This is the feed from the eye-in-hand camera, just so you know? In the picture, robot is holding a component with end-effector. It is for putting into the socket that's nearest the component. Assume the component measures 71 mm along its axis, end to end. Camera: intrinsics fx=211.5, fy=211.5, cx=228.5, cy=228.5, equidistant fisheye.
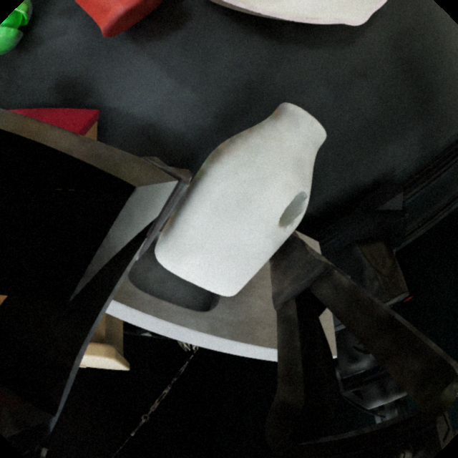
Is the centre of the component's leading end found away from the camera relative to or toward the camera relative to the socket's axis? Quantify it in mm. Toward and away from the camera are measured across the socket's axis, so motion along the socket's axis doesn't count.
away, 2.5 mm
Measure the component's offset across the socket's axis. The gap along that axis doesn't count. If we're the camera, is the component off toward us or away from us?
away from us
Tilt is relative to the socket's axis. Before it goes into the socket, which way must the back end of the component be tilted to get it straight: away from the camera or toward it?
The back end must be tilted 19.7° toward the camera.
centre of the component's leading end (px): (197, 262)
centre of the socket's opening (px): (179, 269)
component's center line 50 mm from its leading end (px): (270, 164)
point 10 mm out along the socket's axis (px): (184, 257)
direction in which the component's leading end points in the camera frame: [-0.56, 0.75, 0.36]
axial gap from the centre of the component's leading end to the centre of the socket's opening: 7.8 mm
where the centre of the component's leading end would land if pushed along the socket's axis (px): (192, 271)
